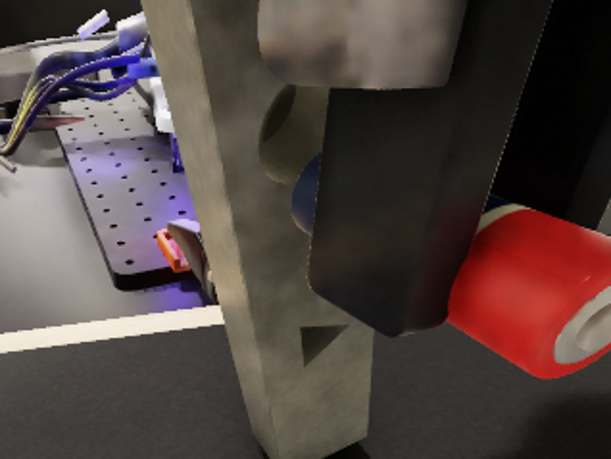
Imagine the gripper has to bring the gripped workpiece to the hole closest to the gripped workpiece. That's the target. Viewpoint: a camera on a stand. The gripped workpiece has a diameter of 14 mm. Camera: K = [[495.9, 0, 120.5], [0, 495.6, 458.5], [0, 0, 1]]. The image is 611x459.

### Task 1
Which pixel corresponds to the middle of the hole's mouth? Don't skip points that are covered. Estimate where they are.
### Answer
[305, 129]
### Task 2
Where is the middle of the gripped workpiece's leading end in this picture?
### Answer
[325, 189]
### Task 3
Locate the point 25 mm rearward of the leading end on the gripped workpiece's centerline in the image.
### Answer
[428, 240]
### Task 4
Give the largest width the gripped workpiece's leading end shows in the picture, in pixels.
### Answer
98 px
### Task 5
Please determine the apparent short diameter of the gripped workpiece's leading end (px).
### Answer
63 px
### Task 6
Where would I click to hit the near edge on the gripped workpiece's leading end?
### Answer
[297, 172]
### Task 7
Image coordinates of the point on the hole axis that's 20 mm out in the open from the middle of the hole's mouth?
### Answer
[372, 170]
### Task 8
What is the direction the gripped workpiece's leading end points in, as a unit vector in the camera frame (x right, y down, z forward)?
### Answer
[-0.28, -0.66, 0.70]
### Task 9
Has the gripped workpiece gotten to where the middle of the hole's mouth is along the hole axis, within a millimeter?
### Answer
no
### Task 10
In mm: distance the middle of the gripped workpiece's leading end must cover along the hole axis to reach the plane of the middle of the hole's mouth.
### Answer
12.6 mm
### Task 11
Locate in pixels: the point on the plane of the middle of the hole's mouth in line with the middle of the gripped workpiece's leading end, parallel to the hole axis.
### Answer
[288, 163]
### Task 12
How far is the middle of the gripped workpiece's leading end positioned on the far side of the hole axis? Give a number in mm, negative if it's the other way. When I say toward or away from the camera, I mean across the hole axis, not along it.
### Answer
1.0
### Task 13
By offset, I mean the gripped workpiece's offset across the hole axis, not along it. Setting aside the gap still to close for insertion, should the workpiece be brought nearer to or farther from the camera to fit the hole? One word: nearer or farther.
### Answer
nearer
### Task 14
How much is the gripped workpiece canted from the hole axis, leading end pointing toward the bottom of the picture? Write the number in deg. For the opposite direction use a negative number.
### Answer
5
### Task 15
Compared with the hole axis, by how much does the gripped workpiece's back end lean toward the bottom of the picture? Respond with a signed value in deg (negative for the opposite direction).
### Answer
-5
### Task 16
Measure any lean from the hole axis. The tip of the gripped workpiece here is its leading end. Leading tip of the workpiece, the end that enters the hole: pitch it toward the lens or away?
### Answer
Toward the lens
